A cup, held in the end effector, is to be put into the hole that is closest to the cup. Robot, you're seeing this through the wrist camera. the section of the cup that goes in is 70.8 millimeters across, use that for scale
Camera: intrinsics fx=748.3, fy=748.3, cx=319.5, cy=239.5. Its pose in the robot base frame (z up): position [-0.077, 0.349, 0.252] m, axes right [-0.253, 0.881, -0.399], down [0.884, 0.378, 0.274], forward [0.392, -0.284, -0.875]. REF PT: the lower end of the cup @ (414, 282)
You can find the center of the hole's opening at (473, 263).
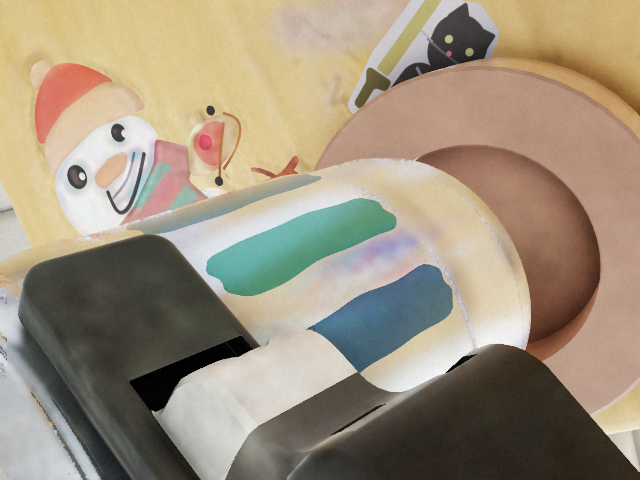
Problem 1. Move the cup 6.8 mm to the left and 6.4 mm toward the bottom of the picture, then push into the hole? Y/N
No. That move goes the wrong way. Swing the cup's back end 18° to the right and 6° toward the top of the picture, pivoting on its leading end. Shift the cup 6.8 mm to the right and 6.4 mm toward the bottom of the picture. Then guide it straight in.
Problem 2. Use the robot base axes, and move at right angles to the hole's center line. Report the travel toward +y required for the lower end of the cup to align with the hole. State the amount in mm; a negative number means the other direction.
8.3
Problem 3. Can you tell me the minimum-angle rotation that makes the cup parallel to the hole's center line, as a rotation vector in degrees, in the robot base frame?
[-16, -10, 0]
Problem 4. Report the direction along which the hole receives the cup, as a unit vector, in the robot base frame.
[0.00, 0.00, -1.00]
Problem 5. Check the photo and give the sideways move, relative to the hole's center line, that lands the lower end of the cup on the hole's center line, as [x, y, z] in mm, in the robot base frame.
[4.3, 8.3, 0.0]
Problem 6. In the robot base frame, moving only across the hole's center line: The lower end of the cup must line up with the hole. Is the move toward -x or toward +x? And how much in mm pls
4.3 mm +x
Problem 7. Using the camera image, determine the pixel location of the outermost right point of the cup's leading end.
(533, 320)
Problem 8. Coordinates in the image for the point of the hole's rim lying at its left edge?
(361, 248)
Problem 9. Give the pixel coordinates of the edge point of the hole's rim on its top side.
(481, 144)
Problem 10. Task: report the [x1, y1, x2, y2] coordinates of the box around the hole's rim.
[361, 145, 599, 373]
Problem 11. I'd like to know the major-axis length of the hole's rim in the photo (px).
243
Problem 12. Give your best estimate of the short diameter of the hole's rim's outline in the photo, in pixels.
223
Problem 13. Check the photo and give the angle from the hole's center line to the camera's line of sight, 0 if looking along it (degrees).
22
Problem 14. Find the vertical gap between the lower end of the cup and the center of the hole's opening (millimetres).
39.3
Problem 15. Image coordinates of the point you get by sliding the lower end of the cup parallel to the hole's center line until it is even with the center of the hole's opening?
(452, 240)
